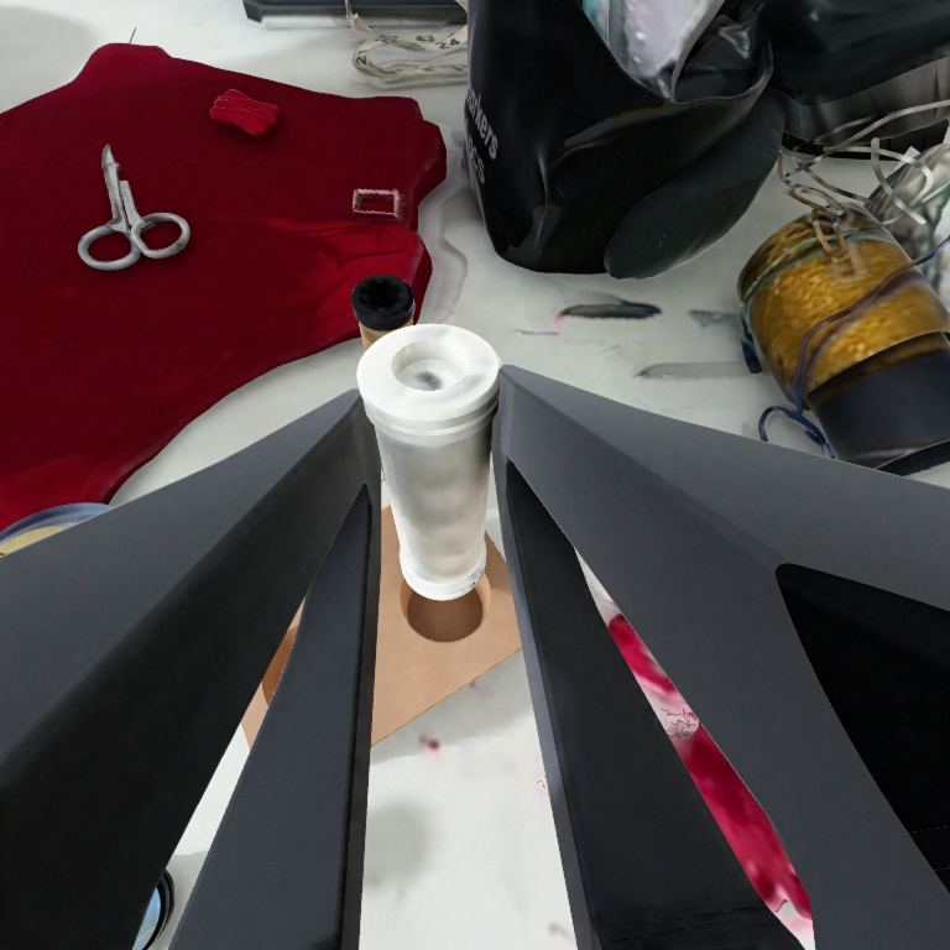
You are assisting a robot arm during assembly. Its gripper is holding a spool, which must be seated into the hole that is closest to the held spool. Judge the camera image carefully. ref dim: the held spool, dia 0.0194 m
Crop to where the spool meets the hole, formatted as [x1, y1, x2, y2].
[250, 270, 720, 740]
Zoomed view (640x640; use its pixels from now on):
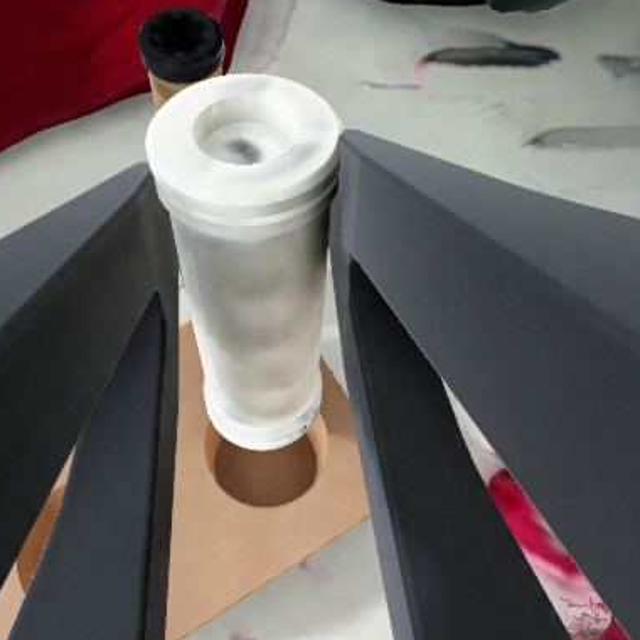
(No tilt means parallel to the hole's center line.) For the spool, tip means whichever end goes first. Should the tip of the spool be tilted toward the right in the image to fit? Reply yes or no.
no
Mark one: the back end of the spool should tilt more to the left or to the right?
right
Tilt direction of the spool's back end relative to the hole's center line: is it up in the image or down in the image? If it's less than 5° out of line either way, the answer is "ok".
up
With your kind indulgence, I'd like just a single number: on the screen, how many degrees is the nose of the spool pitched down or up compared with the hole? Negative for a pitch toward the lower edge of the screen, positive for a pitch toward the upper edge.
-12°
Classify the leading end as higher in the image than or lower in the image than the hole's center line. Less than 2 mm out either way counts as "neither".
higher
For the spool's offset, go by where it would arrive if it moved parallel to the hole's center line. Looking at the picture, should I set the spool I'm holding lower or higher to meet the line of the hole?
lower
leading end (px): (264, 397)
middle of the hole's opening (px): (266, 442)
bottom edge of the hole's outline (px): (264, 507)
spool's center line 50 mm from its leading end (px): (249, 181)
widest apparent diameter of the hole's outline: 126 px
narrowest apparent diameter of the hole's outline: 123 px
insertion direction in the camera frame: [-0.07, 0.43, 0.90]
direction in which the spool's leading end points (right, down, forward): [-0.02, 0.61, 0.79]
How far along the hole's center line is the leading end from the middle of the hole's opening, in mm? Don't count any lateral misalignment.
Can't tell exactly when looking along the axis: about 11 to 24 mm. A look from the side would help.
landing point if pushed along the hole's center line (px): (263, 414)
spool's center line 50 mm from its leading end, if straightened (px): (265, 265)
